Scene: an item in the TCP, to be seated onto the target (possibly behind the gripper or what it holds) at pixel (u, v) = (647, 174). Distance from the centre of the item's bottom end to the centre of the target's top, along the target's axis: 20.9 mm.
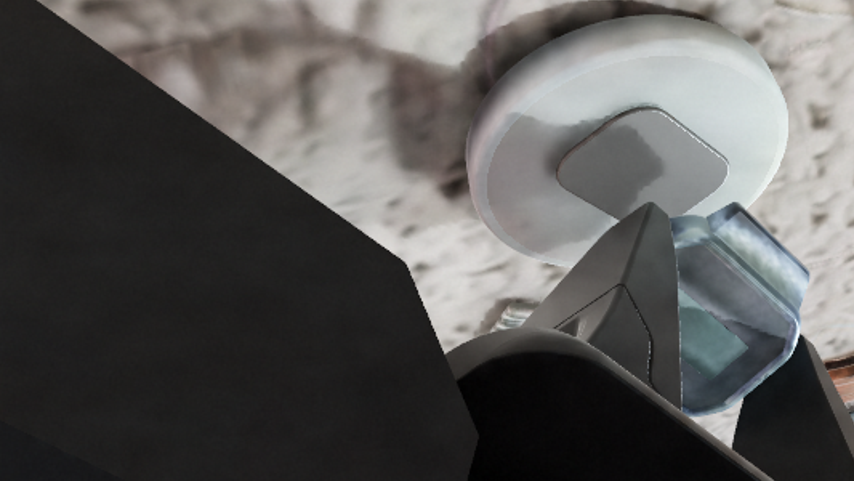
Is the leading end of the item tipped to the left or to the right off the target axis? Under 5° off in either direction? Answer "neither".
neither

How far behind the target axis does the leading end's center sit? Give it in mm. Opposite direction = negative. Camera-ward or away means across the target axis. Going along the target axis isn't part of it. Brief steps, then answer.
Leading end at (689,306), target at (647,174)
Gap along the axis ≈ 20.9 mm
Pushed straight on, it lands at (658,215)
Its miss has a component of 41.9 px away from the viewer
Scale that way ≈ 3.51 px/mm
Offset = 41.9 / 3.51 = 11.9 mm
Answer: 11.9

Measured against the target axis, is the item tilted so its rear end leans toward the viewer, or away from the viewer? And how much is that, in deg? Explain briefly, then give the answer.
If it were straight, the item would be seen about 58° from end-on
It's seen about 36° from end-on
Its rear end leans 58 - 36 = 22° toward the viewer, so its leading end points away from the viewer
Answer: Toward, 22°

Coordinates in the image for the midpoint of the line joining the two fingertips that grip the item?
(701,283)

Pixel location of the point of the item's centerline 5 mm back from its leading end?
(693,323)

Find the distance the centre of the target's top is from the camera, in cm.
16.1 cm

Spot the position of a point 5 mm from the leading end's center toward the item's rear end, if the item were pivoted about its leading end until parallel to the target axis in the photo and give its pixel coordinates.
(697,330)
